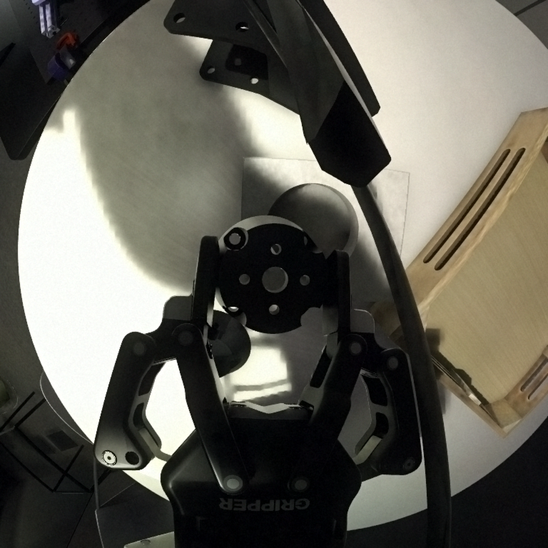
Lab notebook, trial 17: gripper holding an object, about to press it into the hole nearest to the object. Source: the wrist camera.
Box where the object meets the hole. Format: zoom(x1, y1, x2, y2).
zoom(150, 100, 430, 380)
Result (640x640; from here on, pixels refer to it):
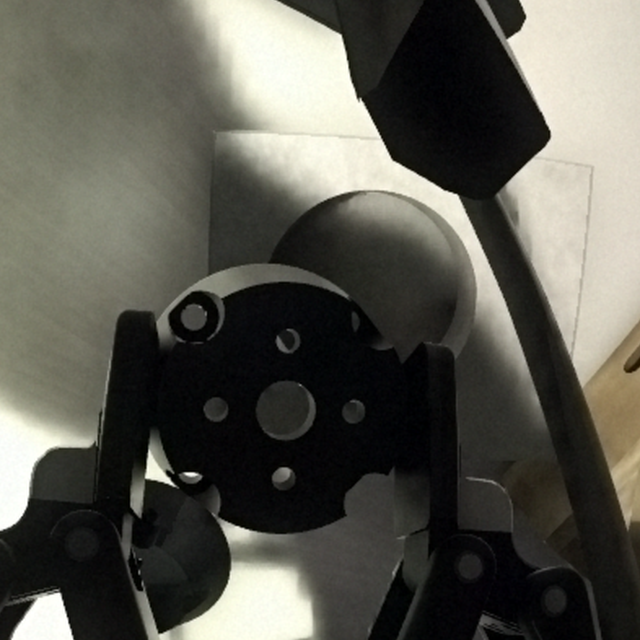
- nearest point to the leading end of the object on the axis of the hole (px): x=391, y=322
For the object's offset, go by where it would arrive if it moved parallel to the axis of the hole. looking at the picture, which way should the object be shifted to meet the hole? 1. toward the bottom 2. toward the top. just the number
2
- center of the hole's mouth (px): x=372, y=299
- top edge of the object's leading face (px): x=262, y=263
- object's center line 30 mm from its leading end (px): x=281, y=406
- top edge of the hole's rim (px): x=374, y=189
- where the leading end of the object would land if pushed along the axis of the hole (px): x=269, y=357
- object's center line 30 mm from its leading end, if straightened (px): x=260, y=437
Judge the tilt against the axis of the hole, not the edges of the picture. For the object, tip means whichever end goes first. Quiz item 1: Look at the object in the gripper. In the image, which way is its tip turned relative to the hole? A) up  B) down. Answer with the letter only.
B
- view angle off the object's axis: 8 degrees
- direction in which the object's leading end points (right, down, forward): [-0.13, -0.09, 0.99]
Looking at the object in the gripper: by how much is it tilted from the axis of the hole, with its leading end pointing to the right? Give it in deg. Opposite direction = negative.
-8
